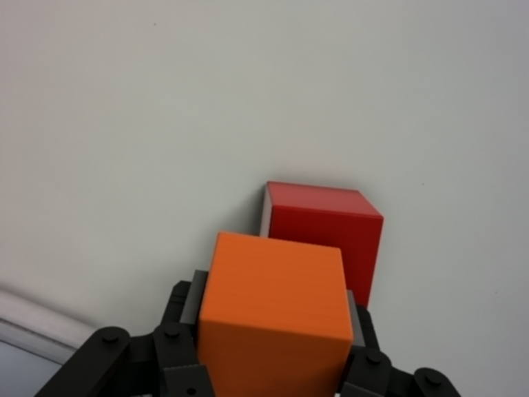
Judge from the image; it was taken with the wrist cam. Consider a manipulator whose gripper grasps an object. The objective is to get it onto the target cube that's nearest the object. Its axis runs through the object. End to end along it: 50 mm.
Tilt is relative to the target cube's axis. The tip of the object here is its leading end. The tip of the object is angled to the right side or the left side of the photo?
It is angled to the right side.

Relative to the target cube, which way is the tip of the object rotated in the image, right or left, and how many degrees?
Right, 9 degrees

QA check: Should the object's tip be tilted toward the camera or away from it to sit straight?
The tip should be tilted 14° away from the camera.

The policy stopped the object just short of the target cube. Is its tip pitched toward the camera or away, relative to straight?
Its tip is pitched toward the camera.

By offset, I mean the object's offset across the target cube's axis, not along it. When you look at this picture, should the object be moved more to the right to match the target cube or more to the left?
right

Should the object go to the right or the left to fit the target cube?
It should go to the right.

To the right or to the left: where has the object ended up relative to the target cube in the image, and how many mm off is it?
To the left, 23.6 mm
